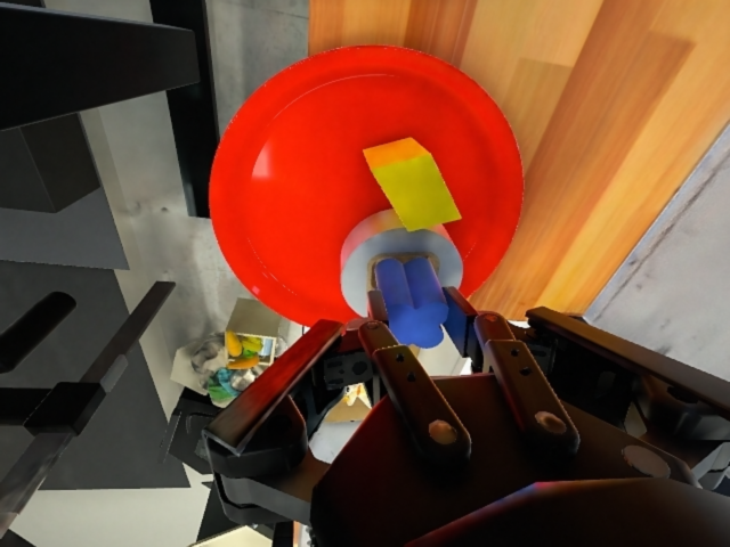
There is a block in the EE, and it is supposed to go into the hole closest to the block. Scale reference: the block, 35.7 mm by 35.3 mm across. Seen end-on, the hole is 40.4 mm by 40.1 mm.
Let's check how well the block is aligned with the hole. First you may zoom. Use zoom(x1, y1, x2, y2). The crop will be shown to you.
zoom(330, 220, 460, 350)
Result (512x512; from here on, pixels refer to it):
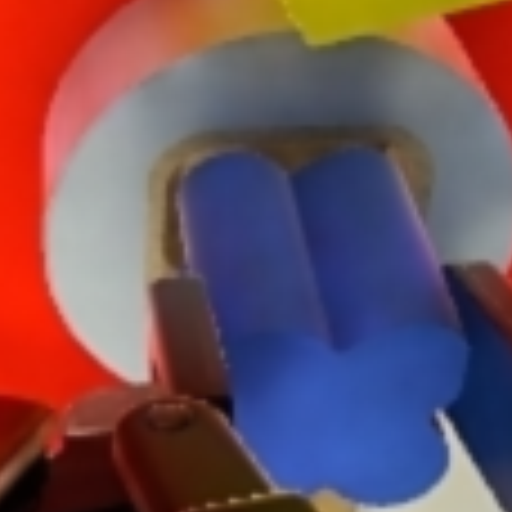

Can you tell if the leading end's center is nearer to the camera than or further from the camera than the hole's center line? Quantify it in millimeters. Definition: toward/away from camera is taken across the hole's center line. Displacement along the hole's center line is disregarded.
Nearer, 3.7 mm

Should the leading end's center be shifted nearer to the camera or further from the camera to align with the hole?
Further

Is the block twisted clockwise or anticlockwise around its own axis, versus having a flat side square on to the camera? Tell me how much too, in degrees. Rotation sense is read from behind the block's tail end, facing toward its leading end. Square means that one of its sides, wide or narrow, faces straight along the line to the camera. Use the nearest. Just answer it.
Clockwise, 15.7 deg

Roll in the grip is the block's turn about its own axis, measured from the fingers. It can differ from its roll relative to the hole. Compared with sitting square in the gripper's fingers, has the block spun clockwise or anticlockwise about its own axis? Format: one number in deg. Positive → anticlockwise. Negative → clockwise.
-1.7
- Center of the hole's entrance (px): [285, 245]
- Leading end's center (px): [285, 240]
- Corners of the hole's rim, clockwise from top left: [166, 144], [424, 138], [389, 333], [159, 340]
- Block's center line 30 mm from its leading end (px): [319, 374]
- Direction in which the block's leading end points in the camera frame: [-0.06, -0.61, 0.79]
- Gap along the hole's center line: 3.4 mm
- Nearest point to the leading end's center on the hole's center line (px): [288, 258]
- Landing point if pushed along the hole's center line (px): [282, 227]
